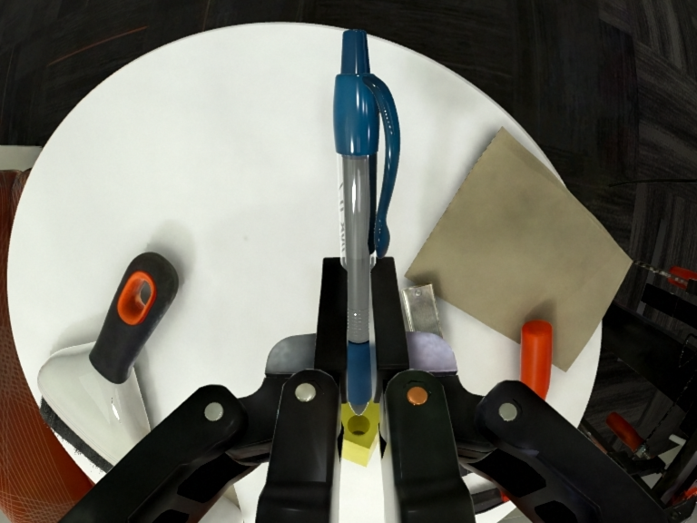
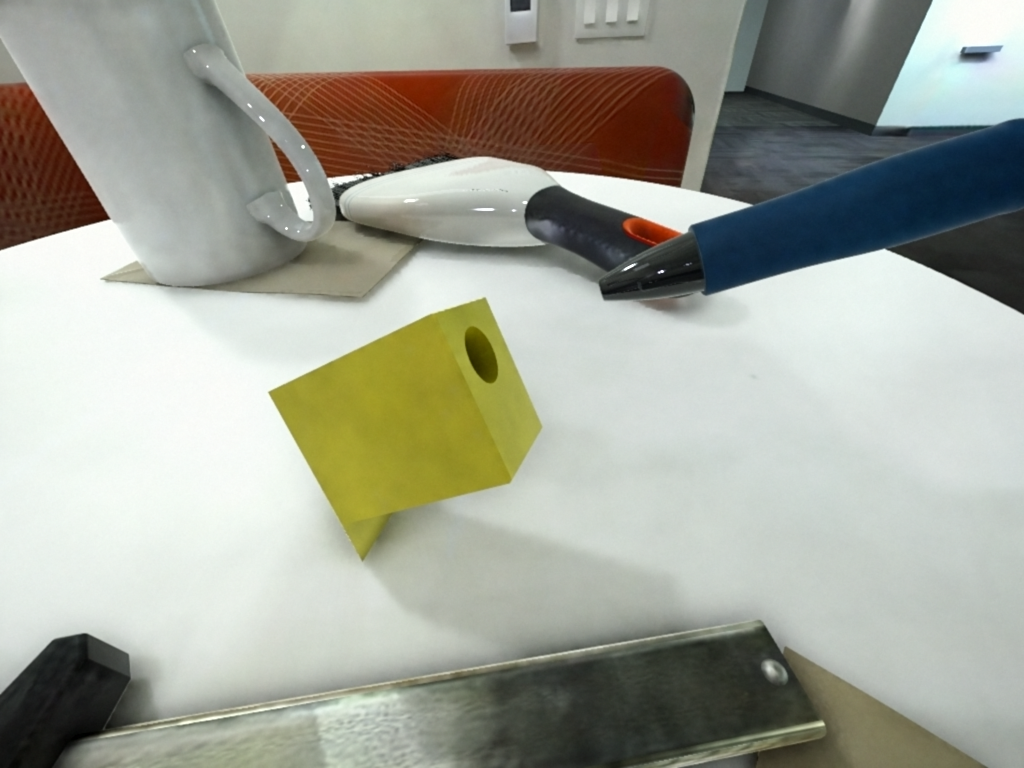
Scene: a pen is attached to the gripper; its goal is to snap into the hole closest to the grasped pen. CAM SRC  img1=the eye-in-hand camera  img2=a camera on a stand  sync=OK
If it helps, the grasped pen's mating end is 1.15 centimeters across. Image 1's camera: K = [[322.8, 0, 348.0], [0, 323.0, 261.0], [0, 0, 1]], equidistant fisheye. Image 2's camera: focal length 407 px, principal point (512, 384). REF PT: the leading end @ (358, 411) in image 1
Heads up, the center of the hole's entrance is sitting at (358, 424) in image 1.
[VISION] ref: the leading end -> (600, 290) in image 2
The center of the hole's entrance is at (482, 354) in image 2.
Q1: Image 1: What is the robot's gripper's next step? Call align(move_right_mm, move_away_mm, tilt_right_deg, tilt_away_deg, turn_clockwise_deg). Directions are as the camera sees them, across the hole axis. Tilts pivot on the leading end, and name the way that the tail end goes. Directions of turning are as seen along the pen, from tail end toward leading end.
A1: align(0.2, 2.8, 1, -7, 0)
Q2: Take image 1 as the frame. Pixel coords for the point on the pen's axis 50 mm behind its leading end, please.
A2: (359, 340)
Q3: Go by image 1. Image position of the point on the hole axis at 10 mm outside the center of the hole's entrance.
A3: (358, 418)
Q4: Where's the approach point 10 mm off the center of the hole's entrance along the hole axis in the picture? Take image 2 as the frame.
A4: (526, 337)
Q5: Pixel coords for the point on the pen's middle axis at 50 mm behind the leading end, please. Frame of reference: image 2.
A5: (973, 178)
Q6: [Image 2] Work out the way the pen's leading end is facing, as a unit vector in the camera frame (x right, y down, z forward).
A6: [-0.92, 0.22, 0.32]
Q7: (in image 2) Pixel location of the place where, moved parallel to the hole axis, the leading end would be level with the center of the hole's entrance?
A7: (475, 343)
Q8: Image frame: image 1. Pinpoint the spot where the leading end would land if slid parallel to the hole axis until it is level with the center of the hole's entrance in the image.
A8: (358, 429)
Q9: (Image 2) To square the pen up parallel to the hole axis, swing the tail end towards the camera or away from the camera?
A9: Towards
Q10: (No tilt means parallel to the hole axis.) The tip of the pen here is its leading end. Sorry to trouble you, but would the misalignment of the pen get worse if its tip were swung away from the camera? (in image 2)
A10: No
